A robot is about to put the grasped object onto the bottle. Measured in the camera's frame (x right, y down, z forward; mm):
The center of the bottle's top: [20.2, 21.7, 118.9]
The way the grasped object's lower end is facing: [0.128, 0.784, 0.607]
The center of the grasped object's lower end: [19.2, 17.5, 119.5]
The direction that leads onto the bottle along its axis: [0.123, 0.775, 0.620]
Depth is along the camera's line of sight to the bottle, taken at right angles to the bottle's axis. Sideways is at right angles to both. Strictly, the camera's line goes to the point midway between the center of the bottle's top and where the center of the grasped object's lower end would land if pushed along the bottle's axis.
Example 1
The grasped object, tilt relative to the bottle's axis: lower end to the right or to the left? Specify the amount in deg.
0 degrees
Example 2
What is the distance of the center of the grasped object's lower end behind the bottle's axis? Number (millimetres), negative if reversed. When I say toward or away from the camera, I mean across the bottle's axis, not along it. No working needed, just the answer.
3.0
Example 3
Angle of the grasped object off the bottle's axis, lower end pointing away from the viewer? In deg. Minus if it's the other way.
-1
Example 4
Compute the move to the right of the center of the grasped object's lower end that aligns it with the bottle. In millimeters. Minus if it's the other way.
0.9
